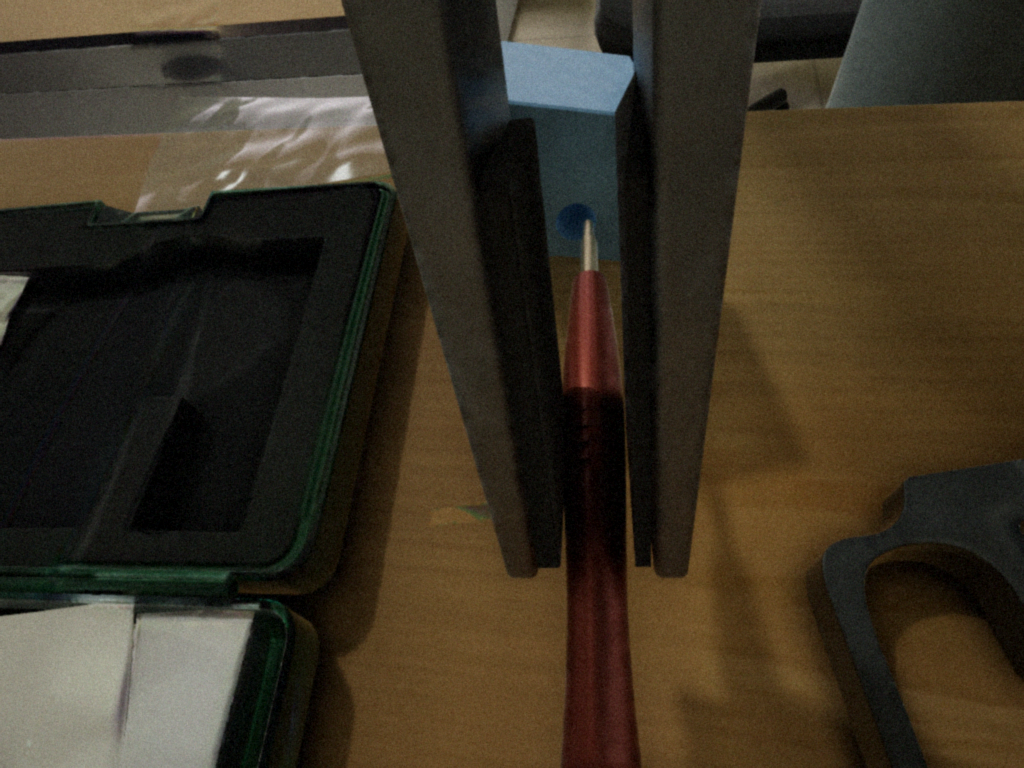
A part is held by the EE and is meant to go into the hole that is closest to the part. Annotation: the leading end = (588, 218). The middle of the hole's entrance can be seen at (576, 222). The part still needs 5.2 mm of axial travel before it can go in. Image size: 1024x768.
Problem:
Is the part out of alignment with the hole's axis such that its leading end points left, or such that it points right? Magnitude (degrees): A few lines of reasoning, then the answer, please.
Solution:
Leading end at (588, 218)
50 mm back along its center line: (592, 415)
If it were straight, that would be at (624, 378)
The difference has a component of 39.3 px left
At about 6.47 px/mm, that's 39.3 / 6.47 = 6.1 mm
Its rear end leans asin(6.1 / 50) = 7° that way, so its leading end points right
Answer: 7° right
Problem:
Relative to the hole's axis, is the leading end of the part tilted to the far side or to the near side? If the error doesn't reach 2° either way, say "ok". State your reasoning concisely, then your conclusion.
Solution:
Leading end at (588, 218)
50 mm back along its center line: (592, 415)
If it were straight, that would be at (624, 378)
The difference has a component of 34.5 px to the far side
At about 4.52 px/mm, that's 34.5 / 4.52 = 7.6 mm
Its rear end leans asin(7.6 / 50) = 9° that way, so its leading end points to the near side
Answer: Near side
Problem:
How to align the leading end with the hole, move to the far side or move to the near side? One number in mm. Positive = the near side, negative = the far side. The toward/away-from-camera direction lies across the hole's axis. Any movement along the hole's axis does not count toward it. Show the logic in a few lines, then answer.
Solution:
Leading end at (588, 218), hole at (576, 222)
Gap along the axis ≈ 5.2 mm
Pushed straight in, it lands at (585, 206)
Its miss has a component of 13.1 px to the near side
Scale that way ≈ 4.14 px/mm
Offset = 13.1 / 4.14 = 3.2 mm
Answer: -3.2
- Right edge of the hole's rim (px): (596, 217)
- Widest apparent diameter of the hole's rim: 41 px
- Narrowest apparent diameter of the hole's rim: 36 px
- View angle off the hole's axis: 29°
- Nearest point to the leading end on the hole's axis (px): (578, 234)
